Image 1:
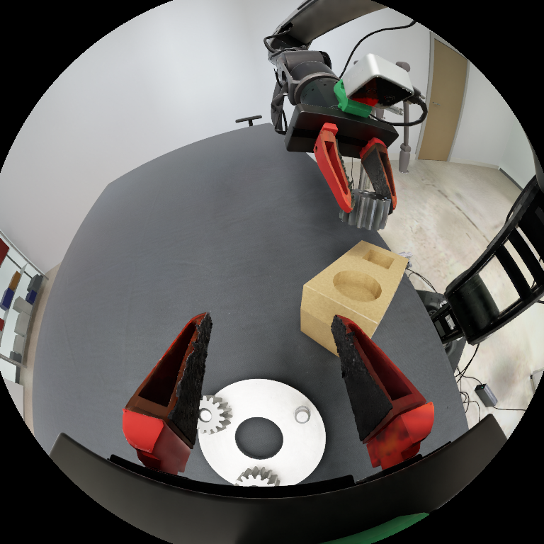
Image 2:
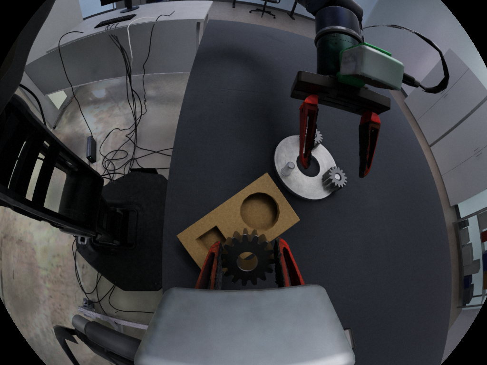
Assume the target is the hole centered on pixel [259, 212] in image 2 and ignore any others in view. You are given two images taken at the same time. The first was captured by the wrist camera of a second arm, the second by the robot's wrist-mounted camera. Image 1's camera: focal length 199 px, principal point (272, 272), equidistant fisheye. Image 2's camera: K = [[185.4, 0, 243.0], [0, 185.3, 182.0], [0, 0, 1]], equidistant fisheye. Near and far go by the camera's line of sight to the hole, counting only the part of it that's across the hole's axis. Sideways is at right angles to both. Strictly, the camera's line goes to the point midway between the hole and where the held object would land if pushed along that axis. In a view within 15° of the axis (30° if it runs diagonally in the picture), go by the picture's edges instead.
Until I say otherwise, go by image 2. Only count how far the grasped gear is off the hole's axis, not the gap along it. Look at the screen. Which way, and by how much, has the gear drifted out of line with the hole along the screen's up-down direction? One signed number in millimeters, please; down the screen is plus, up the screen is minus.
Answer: +30 mm
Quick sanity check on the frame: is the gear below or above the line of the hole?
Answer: Below
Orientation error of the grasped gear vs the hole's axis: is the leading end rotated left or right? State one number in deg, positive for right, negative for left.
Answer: -1
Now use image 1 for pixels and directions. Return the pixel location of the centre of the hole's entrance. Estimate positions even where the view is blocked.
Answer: (357, 284)
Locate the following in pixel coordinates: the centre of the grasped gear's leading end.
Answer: (362, 221)
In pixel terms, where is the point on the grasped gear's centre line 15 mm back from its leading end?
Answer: (365, 204)
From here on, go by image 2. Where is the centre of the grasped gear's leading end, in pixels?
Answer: (247, 251)
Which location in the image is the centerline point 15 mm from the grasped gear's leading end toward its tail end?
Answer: (247, 257)
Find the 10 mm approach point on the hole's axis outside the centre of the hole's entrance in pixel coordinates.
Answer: (260, 213)
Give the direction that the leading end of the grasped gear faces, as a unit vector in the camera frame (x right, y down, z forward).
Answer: [0.02, 0.07, 1.00]
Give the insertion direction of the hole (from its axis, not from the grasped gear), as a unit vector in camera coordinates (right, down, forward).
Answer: [0.03, 0.06, 1.00]
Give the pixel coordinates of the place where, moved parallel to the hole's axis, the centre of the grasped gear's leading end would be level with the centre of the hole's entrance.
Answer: (247, 239)
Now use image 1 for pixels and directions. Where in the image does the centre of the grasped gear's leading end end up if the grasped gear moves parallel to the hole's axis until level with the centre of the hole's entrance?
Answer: (353, 264)
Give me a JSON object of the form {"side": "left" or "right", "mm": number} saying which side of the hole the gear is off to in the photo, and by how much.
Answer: {"side": "left", "mm": 9}
